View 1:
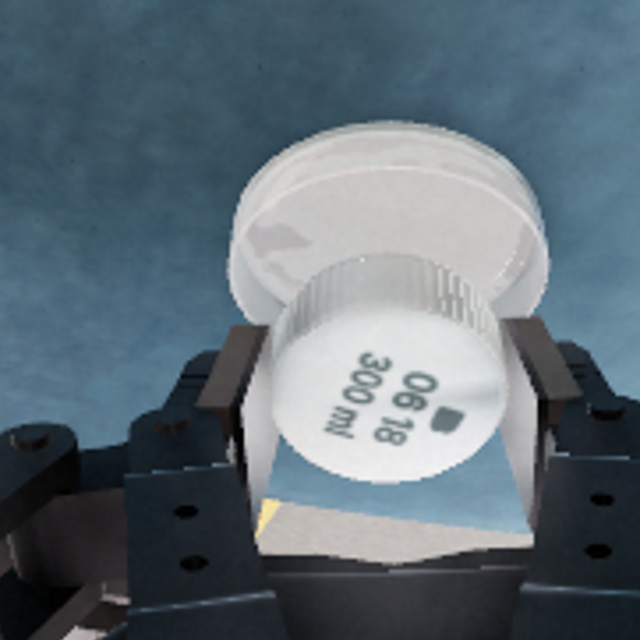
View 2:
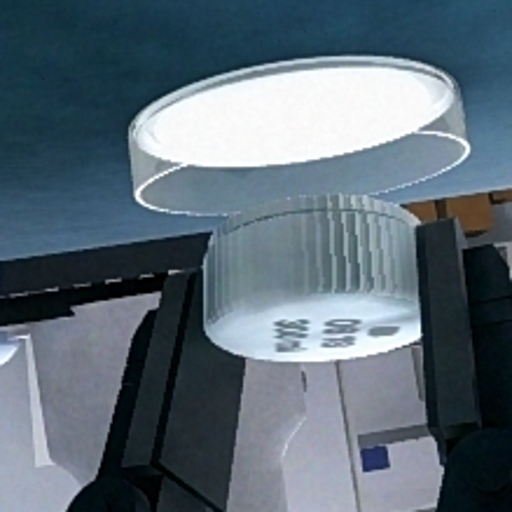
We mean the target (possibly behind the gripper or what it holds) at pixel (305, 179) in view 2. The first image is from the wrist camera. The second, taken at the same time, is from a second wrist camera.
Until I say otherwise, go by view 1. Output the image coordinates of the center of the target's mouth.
(388, 282)
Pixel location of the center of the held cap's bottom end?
(386, 341)
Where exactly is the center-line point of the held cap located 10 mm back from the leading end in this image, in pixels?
(387, 376)
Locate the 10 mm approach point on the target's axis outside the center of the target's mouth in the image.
(389, 325)
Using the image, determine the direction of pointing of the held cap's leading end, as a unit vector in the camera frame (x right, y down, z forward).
[-0.02, -0.49, 0.87]
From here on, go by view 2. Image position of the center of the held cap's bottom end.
(317, 241)
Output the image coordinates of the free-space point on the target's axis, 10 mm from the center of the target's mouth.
(313, 233)
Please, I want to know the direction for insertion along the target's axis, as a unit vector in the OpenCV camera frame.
[-0.15, -0.97, 0.17]
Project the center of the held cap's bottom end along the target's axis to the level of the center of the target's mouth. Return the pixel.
(308, 182)
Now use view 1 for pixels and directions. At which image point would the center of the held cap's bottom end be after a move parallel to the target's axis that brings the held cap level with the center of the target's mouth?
(385, 293)
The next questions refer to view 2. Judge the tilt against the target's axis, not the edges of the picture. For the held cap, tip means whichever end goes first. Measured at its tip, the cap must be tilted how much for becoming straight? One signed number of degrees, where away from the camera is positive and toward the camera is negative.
-16°
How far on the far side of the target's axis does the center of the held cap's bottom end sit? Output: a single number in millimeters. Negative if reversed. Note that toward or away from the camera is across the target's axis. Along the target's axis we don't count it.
+3.4
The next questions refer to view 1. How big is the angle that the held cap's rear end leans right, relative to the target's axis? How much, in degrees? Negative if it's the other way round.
+1
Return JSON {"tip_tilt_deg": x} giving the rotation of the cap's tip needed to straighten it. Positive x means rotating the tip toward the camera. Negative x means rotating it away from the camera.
{"tip_tilt_deg": 17}
